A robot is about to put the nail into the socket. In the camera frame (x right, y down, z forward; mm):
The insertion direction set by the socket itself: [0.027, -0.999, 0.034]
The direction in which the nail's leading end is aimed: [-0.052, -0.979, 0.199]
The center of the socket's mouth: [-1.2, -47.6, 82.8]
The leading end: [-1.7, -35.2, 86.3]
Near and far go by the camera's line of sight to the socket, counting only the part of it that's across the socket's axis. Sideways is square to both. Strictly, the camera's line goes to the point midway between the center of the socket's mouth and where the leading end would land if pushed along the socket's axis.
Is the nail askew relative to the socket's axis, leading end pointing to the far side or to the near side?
Far side
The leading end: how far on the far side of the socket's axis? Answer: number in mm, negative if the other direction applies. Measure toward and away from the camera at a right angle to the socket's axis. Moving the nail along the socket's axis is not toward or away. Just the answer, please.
4
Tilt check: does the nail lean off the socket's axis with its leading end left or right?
Left
